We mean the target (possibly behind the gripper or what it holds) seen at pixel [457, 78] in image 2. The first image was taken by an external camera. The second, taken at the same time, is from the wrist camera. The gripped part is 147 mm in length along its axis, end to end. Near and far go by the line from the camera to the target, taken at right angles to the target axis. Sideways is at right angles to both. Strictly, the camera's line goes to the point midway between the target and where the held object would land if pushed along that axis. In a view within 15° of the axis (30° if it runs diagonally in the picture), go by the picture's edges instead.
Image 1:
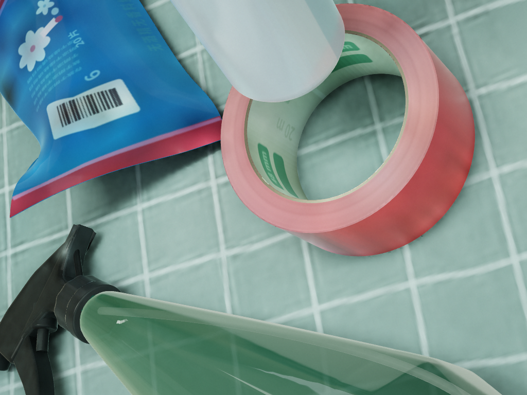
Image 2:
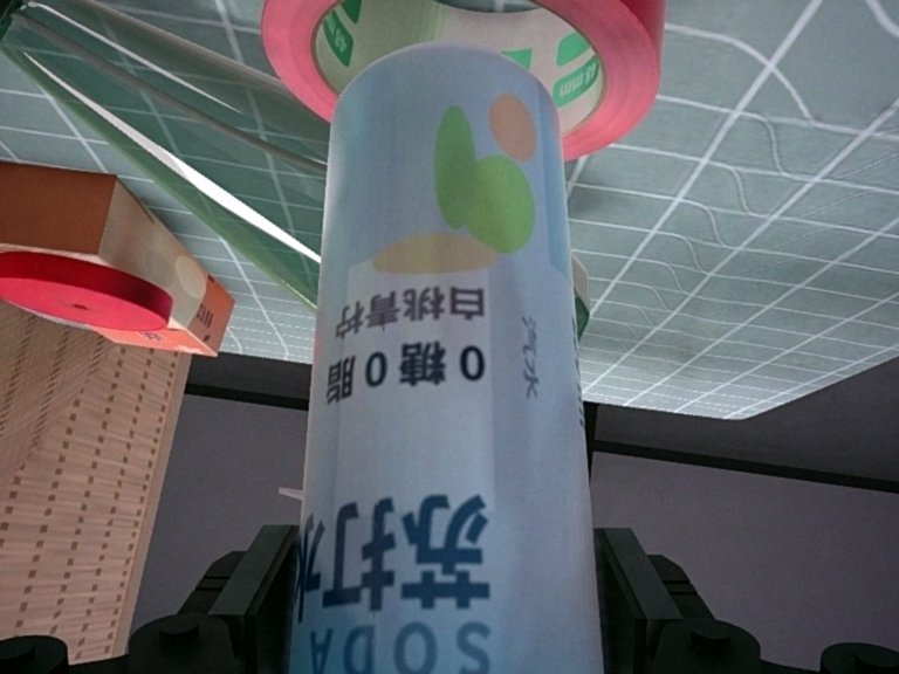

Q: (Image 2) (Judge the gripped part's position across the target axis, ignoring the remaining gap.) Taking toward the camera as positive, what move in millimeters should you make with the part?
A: -19 mm

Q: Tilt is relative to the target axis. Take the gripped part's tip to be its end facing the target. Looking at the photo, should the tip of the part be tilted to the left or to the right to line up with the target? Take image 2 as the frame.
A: To the right.

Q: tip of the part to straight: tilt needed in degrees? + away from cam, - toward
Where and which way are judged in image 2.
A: -12°

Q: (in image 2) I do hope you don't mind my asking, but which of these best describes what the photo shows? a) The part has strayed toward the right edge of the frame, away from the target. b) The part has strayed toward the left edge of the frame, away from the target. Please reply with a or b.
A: b
